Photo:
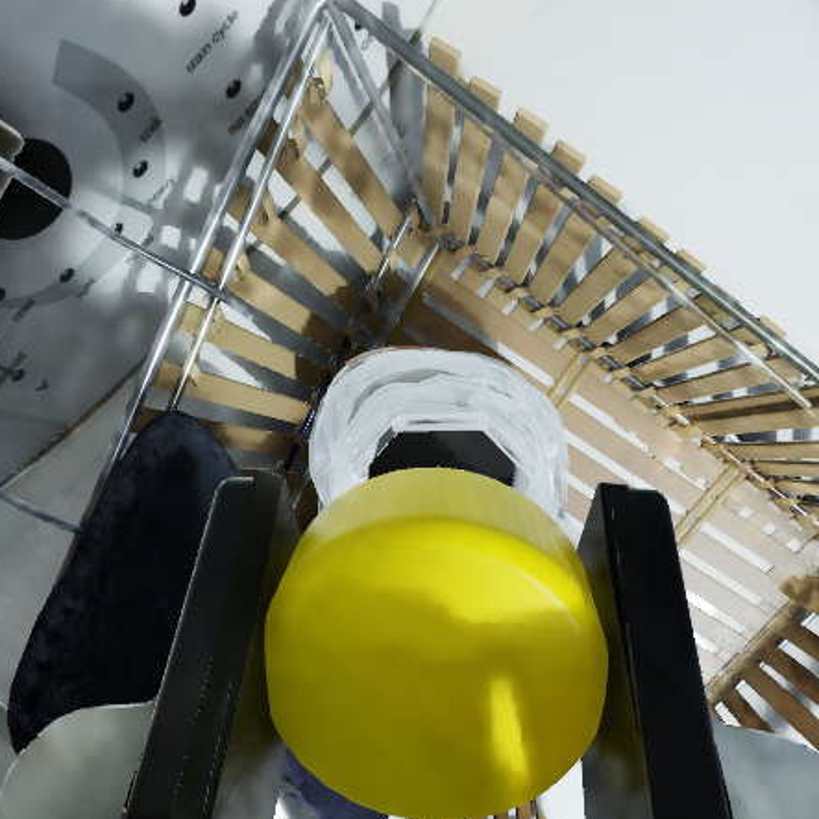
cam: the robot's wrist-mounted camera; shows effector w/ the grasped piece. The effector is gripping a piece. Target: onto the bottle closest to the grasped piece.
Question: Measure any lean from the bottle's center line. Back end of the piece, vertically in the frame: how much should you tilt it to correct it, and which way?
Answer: 8°, up
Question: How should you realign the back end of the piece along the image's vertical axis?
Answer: Tilt it up
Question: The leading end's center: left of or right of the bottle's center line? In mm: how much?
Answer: 0.1 mm left
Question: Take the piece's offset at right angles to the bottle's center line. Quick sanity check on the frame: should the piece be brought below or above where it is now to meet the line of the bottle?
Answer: Above
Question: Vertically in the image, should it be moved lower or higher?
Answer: Higher
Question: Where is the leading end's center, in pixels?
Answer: x=437, y=618
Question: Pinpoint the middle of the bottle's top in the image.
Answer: x=442, y=533
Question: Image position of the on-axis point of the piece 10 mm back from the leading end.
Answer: x=435, y=663
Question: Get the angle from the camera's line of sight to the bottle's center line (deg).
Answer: 13
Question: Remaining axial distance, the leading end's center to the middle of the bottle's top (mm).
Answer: Unclear from nearly end-on: about 9 to 20 mm. A side view would settle it.
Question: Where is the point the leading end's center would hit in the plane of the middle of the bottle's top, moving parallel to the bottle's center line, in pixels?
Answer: x=441, y=584
